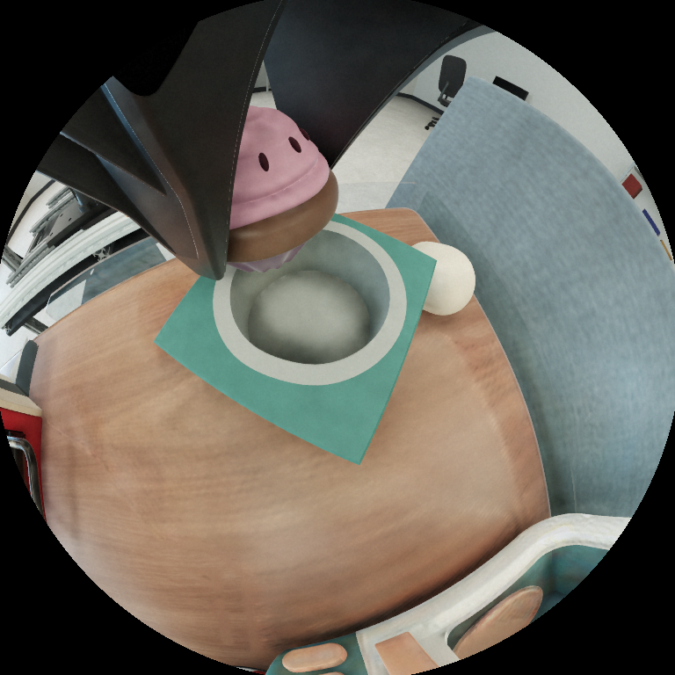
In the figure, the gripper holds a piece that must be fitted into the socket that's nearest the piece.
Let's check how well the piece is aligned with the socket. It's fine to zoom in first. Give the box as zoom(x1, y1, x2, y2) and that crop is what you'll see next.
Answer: zoom(160, 80, 560, 480)
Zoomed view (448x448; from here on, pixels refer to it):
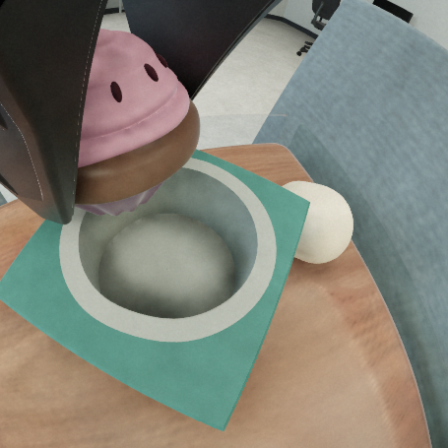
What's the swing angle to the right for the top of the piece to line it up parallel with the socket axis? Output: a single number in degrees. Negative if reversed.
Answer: +2.6
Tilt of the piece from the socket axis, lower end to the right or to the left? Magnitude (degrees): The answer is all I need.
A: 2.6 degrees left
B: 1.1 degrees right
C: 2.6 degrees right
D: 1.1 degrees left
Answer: C
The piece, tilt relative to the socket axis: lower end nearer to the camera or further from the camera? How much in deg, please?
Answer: 0.9 degrees nearer
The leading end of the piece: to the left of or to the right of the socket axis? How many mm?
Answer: 15.0 mm left
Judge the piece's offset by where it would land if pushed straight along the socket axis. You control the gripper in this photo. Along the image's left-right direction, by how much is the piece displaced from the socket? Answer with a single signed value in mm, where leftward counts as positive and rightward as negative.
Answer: +15.0 mm
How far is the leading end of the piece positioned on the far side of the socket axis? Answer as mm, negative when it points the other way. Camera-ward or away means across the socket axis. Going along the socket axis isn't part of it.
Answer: +18.2
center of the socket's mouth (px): (168, 228)
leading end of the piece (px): (117, 186)
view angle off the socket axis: 33.9 degrees
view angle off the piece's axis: 45.3 degrees
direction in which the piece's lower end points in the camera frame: [-0.07, 0.37, 0.93]
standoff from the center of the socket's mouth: 2.7 mm
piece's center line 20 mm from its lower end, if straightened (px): (110, 139)
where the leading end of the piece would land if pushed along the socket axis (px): (118, 191)
